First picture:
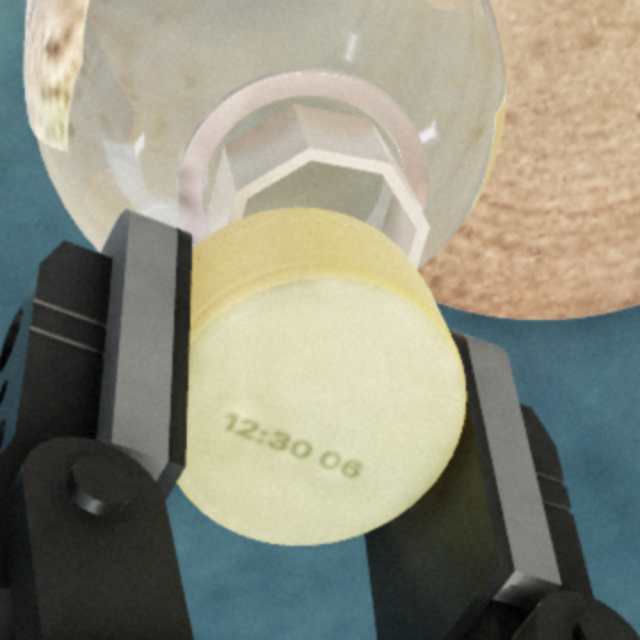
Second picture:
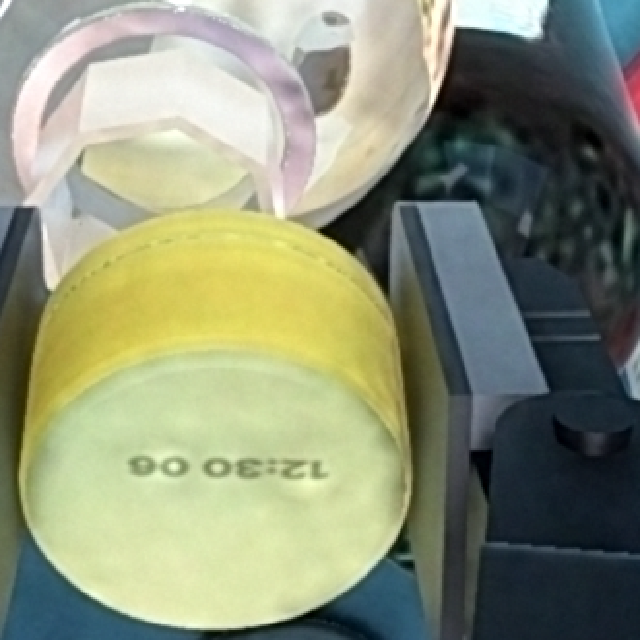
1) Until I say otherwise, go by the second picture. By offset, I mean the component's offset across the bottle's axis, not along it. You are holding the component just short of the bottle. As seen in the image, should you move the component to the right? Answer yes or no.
No
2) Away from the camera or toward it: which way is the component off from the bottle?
toward
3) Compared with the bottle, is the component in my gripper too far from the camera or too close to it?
It's too close to the camera.
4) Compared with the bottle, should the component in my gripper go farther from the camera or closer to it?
It should go farther from the camera.
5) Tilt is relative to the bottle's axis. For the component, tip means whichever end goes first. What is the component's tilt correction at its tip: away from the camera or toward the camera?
The tip needs 2° away from the camera.
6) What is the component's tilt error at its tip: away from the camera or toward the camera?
The tip is off by 2° toward the camera.
